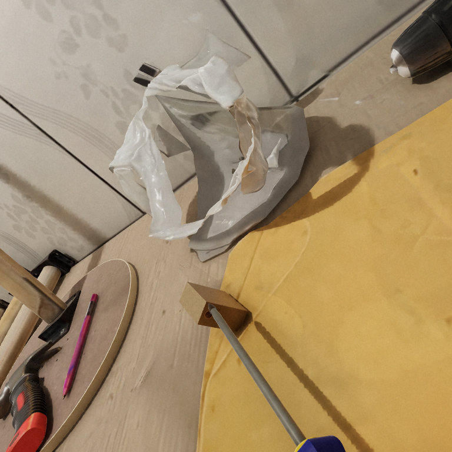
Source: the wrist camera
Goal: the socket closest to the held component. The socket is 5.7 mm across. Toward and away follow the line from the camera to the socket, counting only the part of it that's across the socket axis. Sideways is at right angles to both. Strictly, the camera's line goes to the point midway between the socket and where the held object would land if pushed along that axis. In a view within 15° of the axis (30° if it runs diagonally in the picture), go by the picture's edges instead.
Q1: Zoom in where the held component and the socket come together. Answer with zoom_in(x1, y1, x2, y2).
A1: zoom_in(180, 250, 280, 350)
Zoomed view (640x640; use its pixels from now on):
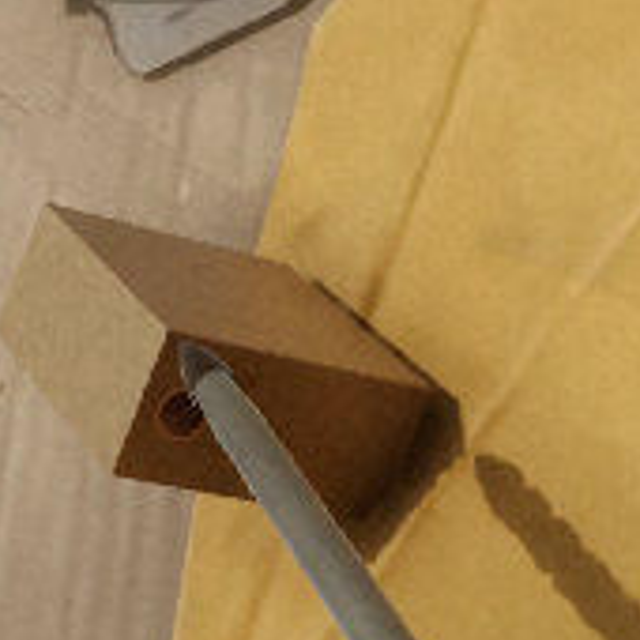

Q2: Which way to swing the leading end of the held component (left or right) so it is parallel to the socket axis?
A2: Left

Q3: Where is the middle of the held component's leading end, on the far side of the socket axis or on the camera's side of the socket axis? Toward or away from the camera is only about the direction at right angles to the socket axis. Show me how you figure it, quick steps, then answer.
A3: Leading end at (185, 345), socket at (183, 413)
Gap along the axis ≈ 2.2 mm
Pushed straight in, it lands at (177, 337)
Its miss has a component of 58.2 px towards the camera
Scale that way ≈ 7.5 px/mm
Offset = 58.2 / 7.5 = 7.8 mm
So: Camera's side

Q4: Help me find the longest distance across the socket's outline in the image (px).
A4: 53 px

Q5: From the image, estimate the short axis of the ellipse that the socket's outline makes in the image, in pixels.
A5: 42 px

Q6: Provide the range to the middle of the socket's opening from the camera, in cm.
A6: 25.0 cm

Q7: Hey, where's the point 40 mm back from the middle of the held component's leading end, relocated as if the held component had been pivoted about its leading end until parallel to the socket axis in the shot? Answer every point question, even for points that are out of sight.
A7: (357, 523)
